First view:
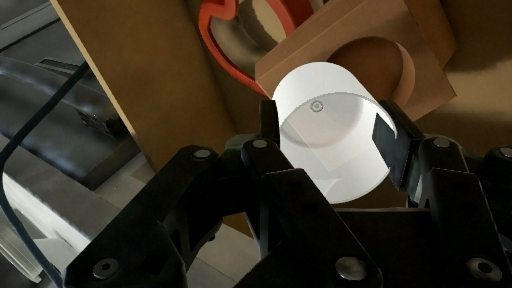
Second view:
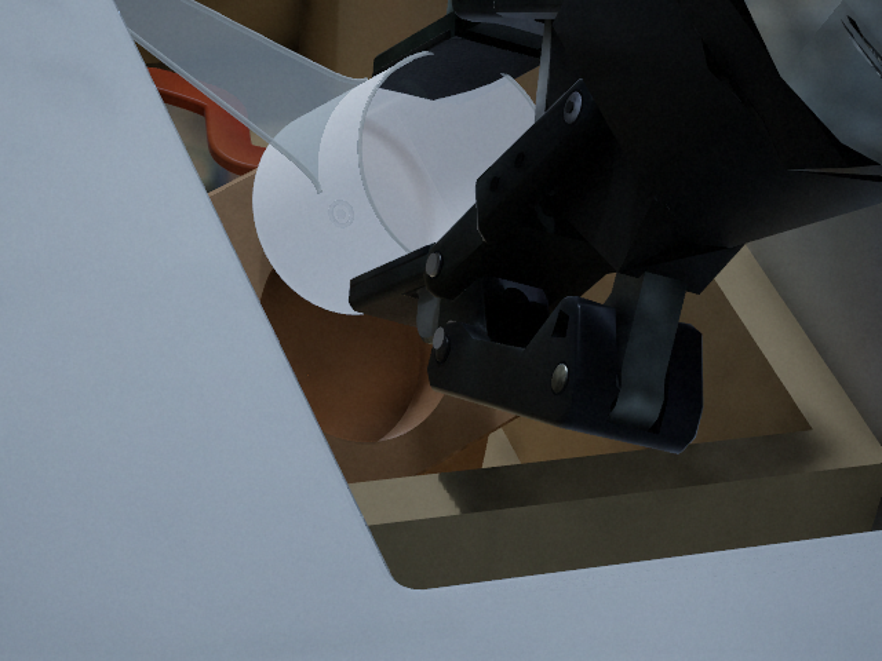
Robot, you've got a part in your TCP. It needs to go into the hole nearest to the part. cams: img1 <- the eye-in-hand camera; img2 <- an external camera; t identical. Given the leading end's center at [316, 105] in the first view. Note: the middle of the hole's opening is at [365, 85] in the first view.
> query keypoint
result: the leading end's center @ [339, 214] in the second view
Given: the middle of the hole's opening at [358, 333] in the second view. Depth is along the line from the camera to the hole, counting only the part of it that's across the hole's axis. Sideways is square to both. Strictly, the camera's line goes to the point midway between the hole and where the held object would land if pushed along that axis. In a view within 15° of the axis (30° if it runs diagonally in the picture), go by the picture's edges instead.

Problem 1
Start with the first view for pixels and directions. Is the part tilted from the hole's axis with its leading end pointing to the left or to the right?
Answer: Left
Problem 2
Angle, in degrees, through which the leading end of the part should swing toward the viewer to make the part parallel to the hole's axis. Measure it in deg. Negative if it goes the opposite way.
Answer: 3
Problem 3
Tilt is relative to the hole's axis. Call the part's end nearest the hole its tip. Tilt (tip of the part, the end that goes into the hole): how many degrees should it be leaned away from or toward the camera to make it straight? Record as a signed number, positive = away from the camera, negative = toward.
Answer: -3°
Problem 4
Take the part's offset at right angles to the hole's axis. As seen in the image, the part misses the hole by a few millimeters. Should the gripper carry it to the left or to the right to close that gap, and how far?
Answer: To the right, 25.1 mm
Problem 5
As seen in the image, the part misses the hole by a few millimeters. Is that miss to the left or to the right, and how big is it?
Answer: To the left, 25.1 mm
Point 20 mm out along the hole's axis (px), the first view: [377, 101]
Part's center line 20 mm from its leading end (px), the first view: [323, 122]
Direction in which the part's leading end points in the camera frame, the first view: [0.00, -0.45, 0.89]
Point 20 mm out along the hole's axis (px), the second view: [401, 314]
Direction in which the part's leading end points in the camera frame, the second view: [-0.52, 0.18, 0.83]
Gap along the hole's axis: 0.0039 m
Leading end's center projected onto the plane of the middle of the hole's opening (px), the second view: [331, 218]
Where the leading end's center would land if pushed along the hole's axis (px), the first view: [315, 102]
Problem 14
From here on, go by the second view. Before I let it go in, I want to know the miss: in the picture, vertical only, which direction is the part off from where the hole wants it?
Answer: Up
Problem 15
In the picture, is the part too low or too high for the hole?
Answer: It's too high in the picture.
